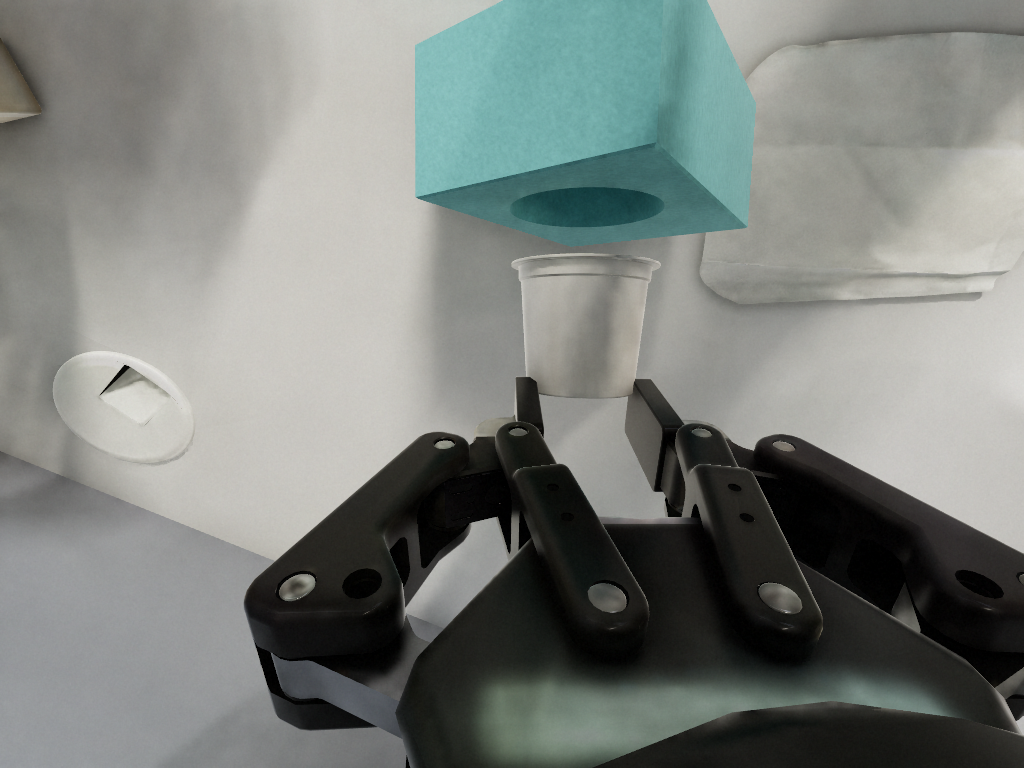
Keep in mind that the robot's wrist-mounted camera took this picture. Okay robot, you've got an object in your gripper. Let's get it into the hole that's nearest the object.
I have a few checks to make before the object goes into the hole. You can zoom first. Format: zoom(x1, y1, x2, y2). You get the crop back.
zoom(430, 120, 750, 440)
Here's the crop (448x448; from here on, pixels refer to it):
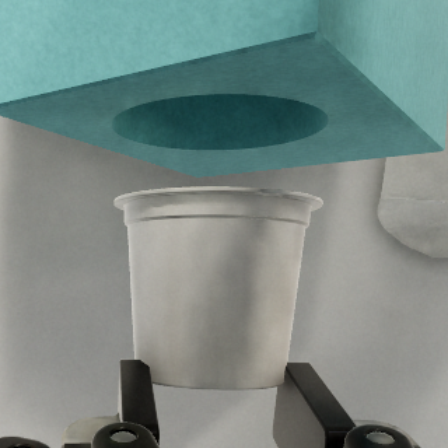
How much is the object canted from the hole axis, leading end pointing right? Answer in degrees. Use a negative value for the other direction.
0
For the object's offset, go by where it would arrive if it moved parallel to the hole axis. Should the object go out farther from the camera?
Yes
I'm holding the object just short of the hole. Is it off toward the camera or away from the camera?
It's off toward the camera.
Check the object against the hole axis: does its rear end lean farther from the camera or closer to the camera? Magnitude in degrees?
0 deg
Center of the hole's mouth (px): (217, 126)
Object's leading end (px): (215, 202)
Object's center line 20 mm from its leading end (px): (212, 284)
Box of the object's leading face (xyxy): [114, 186, 322, 215]
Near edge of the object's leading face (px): (216, 186)
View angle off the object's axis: 82 deg
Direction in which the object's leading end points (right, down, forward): [0.02, -0.99, -0.11]
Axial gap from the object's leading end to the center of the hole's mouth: 19.9 mm
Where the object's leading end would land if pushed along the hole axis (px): (218, 119)
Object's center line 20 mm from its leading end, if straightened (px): (213, 284)
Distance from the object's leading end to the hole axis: 6.8 mm
